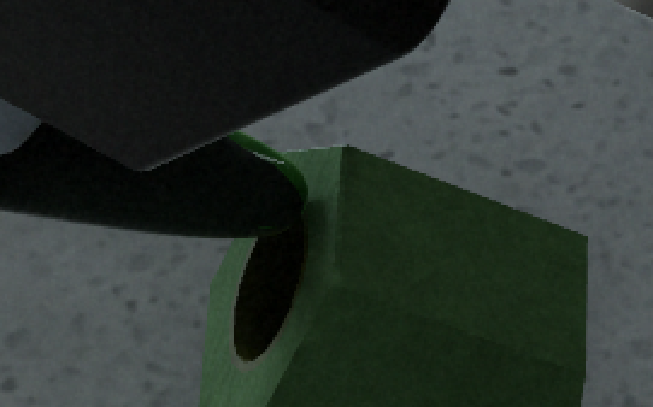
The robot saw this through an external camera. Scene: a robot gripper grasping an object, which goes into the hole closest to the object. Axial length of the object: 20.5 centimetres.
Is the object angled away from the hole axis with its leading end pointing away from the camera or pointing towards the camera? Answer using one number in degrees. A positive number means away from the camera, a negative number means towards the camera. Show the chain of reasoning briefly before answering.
Leading end at [306, 204]
20 mm back along its center line: [139, 161]
If it were straight, that would be at [149, 146]
The difference has a component of 5.1 px away from the camera
At about 2.71 px/mm, that's 5.1 / 2.71 = 1.9 mm
Its rear end leans asin(1.9 / 20) = 5° that way, so its leading end points towards the camera
So: -5
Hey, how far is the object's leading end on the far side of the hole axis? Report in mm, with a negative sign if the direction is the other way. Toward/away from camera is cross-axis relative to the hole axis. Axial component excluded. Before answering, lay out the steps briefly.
Leading end at [306, 204], hole at [268, 284]
Gap along the axis ≈ 0.5 mm
Pushed straight in, it lands at [310, 205]
Its miss has a component of 13.1 px towards the camera
Scale that way ≈ 3.08 px/mm
Offset = 13.1 / 3.08 = 4.3 mm
So: -4.3
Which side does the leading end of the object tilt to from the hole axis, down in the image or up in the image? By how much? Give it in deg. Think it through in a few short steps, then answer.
Leading end at [306, 204]
20 mm back along its center line: [139, 161]
If it were straight, that would be at [149, 146]
The difference has a component of 17.0 px down in the image
At about 8.95 px/mm, that's 17.0 / 8.95 = 1.9 mm
Its rear end leans asin(1.9 / 20) = 5° that way, so its leading end points up in the image
So: up, 5°
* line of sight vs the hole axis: 69°
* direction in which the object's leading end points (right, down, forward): [0.93, 0.23, 0.28]
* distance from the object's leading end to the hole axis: 10.9 mm
